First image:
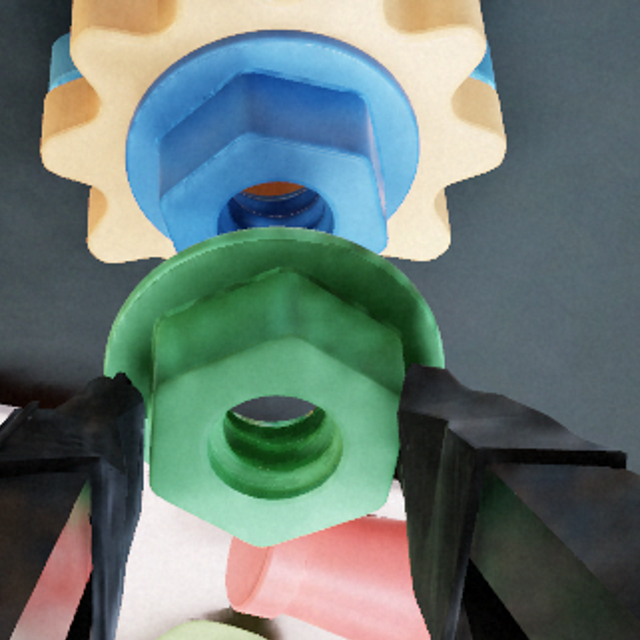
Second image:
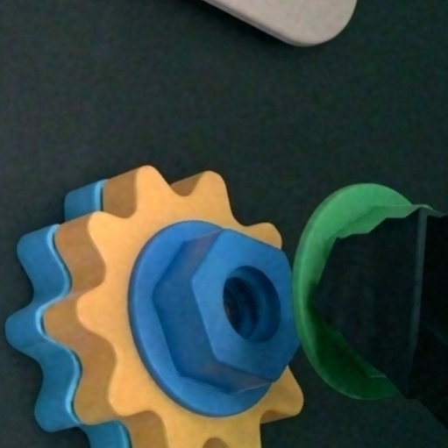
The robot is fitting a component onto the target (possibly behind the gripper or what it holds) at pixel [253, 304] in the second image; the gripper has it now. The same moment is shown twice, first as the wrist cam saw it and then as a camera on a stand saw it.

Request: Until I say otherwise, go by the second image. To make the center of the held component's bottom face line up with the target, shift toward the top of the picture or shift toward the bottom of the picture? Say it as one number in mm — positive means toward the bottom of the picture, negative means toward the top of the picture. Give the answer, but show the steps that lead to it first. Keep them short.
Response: Leading end at x=363, y=291, target at x=253, y=304
Gap along the axis ≈ 23.6 mm
Pushed straight on, it lands at x=259, y=320
Its miss has a component of 17.0 px toward the bottom of the picture
Scale that way ≈ 5.99 px/mm
Offset = 17.0 / 5.99 = 2.8 mm
So: -2.8
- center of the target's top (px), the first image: x=275, y=227
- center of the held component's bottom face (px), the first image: x=273, y=370
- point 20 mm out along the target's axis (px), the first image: x=281, y=361
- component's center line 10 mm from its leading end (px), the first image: x=274, y=433
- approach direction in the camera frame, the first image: [0.00, -0.83, 0.55]
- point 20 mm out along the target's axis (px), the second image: x=340, y=279
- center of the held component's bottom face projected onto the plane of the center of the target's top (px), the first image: x=266, y=209
